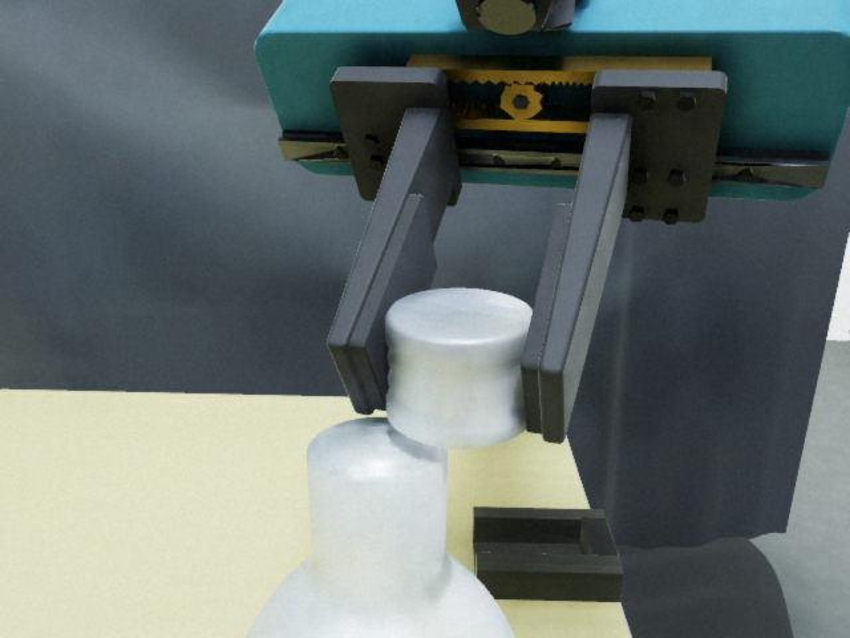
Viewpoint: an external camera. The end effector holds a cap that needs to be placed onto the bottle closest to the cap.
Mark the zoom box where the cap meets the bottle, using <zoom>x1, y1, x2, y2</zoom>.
<zoom>220, 190, 660, 630</zoom>
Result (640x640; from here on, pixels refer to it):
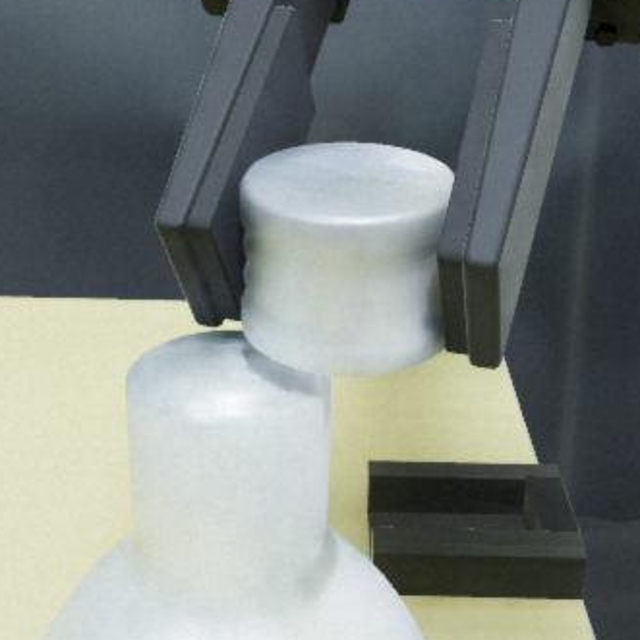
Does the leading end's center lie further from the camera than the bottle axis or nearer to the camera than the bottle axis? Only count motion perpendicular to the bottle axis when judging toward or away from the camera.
further
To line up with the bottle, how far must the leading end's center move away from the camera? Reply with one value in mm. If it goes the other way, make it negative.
-7.0
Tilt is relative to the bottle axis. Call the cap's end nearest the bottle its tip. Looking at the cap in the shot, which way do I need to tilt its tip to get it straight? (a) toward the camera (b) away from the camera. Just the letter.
a
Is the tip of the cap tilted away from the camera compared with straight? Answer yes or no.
yes
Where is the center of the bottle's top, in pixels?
(228, 376)
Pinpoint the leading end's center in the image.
(347, 328)
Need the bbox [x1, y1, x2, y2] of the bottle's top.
[125, 329, 331, 431]
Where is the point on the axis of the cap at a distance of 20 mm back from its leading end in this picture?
(350, 192)
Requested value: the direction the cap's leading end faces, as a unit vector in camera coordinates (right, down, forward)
[0.00, 0.93, 0.36]
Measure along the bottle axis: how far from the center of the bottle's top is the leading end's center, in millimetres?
3.6 mm
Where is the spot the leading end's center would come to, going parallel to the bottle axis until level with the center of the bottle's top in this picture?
(346, 352)
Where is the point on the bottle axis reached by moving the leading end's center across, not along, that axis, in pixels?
(228, 351)
